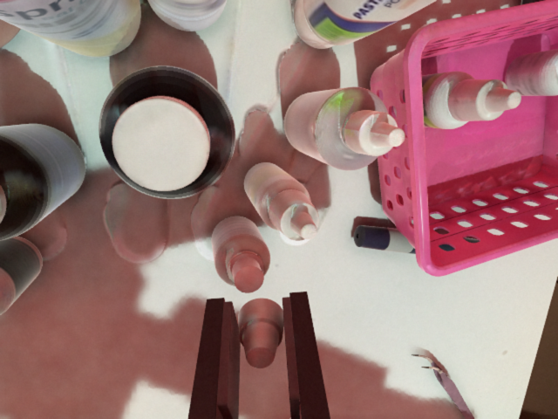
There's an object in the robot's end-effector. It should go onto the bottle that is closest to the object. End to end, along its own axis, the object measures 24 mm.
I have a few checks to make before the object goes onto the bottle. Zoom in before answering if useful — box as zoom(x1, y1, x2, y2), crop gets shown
zoom(180, 240, 330, 390)
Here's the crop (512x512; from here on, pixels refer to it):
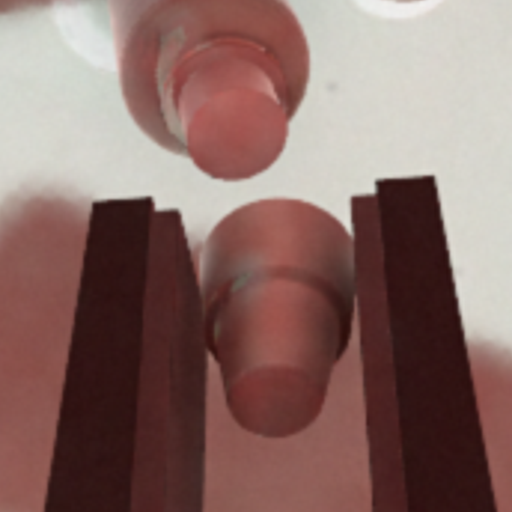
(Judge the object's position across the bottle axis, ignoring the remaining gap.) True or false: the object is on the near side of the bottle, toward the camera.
False
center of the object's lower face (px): [279, 263]
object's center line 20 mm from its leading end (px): [276, 376]
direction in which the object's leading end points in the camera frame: [-0.03, -0.31, 0.95]
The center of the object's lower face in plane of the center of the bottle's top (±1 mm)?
no
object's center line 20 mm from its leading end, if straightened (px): [313, 370]
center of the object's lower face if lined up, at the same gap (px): [264, 217]
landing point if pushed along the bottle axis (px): [251, 177]
